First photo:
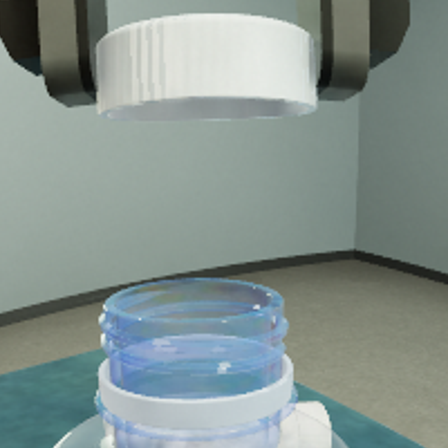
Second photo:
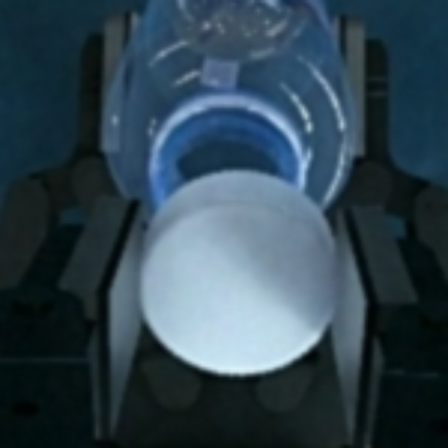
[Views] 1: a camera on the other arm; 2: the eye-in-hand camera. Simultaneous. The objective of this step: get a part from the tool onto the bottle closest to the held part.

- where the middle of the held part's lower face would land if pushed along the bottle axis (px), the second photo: (241, 184)
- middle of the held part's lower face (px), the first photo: (207, 110)
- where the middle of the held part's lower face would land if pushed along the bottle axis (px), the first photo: (212, 292)
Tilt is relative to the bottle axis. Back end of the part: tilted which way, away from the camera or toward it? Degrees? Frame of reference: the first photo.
Away from the camera, 4.5°
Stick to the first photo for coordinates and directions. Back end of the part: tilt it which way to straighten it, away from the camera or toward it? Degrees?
Toward the camera, 4.5°
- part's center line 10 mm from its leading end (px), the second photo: (237, 286)
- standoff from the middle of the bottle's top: 29 mm
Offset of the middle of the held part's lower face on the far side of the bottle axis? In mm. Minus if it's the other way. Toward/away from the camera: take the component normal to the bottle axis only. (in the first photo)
3
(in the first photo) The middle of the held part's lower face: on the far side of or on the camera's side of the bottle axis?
far side
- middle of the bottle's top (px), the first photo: (193, 297)
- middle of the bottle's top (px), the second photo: (225, 198)
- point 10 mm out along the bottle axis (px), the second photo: (224, 222)
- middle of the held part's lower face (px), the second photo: (239, 259)
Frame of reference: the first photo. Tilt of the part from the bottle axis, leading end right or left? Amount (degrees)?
right, 0.6 deg
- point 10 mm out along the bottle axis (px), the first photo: (191, 234)
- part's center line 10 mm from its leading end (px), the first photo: (204, 48)
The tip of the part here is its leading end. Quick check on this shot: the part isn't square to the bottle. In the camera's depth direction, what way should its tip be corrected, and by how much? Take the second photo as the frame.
Toward the camera, 4.5°
